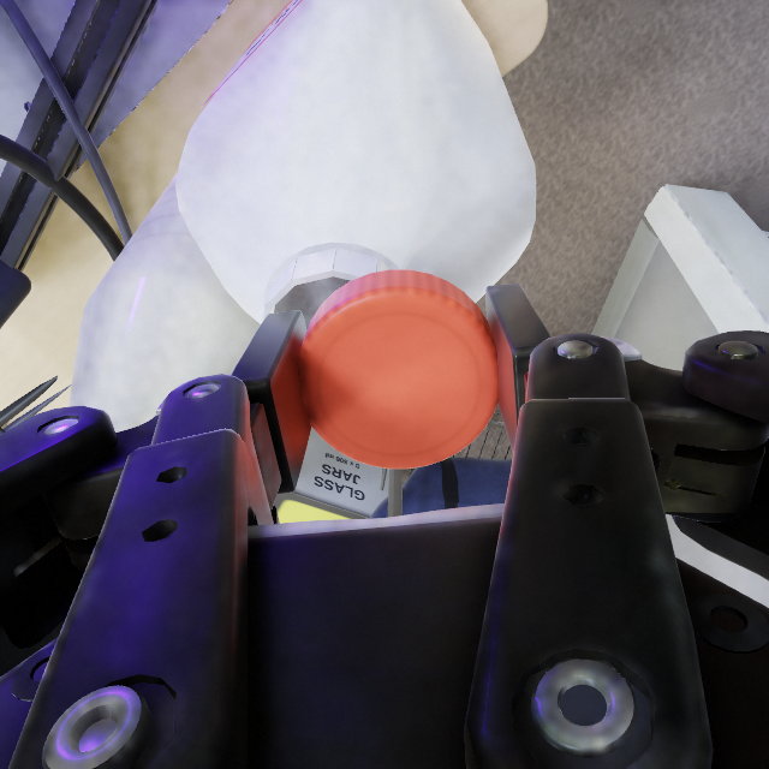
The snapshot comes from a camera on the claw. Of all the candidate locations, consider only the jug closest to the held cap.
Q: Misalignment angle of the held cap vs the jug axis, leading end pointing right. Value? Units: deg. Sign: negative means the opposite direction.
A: 1
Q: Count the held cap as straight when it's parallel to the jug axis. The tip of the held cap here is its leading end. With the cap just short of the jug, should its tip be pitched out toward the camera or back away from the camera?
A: Out toward the camera
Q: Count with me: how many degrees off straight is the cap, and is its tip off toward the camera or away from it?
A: 13 degrees, away from the camera.
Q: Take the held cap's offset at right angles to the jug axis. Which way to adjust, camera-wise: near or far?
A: Far.
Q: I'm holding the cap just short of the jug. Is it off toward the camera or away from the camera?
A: It's off toward the camera.
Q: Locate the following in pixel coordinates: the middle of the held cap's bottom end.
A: (398, 358)
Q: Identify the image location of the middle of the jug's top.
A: (337, 338)
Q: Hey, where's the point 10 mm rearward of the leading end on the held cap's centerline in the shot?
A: (398, 381)
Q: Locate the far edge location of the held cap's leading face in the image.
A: (390, 437)
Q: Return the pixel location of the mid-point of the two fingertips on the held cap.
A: (398, 340)
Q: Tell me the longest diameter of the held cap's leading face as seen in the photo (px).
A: 189
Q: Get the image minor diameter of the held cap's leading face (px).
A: 169
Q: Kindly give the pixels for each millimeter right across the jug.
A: 4.6
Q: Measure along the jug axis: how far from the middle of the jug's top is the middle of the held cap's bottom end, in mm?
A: 6.7 mm
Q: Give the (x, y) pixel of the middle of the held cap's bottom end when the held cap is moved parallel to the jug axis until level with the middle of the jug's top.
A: (398, 338)
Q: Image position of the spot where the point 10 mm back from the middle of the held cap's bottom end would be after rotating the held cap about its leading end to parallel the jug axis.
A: (398, 390)
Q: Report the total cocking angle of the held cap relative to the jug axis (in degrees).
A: 13
